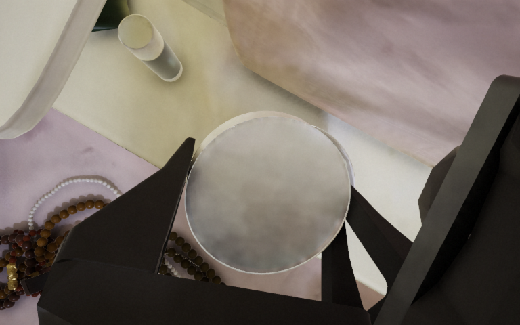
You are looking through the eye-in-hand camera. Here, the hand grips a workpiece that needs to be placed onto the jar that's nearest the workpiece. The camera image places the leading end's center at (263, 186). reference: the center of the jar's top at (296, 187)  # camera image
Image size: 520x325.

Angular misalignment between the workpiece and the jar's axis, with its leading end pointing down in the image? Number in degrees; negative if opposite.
-14
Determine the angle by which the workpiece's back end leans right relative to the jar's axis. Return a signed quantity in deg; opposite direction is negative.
6
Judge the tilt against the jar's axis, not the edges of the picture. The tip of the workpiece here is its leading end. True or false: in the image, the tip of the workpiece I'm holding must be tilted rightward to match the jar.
True
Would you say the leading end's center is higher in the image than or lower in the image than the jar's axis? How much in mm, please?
Higher, 3 mm
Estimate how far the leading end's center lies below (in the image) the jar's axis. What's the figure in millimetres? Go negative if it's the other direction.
-3
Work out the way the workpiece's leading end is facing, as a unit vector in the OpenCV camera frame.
[-0.15, -0.26, 0.95]
